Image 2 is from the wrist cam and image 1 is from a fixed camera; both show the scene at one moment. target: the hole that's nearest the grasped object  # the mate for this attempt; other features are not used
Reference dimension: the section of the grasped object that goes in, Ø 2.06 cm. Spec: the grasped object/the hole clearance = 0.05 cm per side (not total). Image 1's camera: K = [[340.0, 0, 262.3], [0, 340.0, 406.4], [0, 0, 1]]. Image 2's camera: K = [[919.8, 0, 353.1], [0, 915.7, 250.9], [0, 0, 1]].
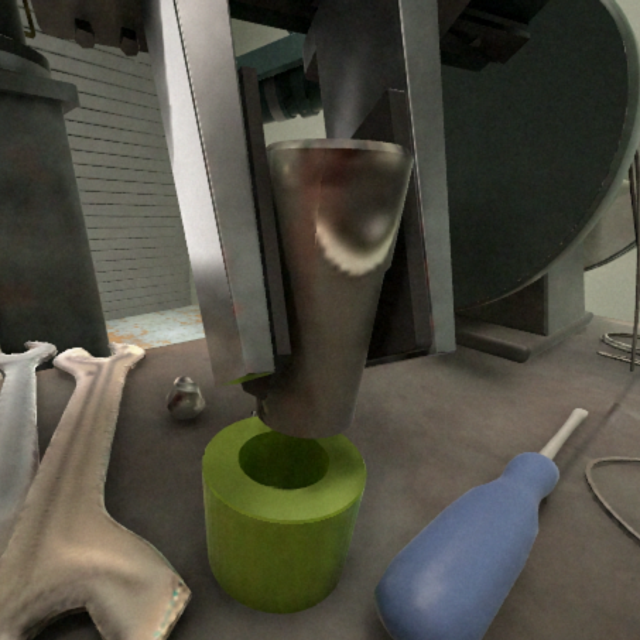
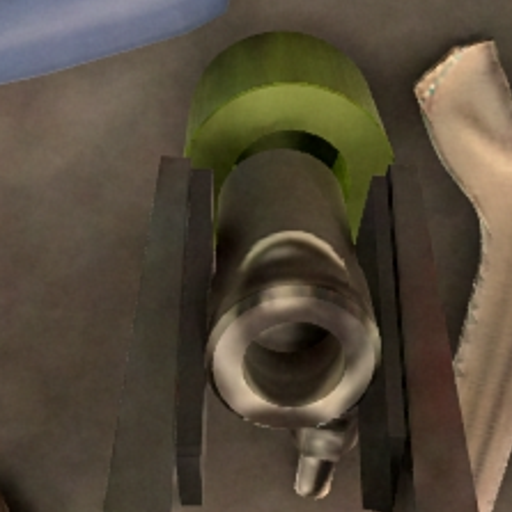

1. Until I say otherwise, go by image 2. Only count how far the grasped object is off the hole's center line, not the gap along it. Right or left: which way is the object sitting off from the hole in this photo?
left
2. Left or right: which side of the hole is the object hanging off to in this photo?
left
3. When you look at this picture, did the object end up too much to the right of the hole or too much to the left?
left
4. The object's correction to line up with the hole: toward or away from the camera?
Away
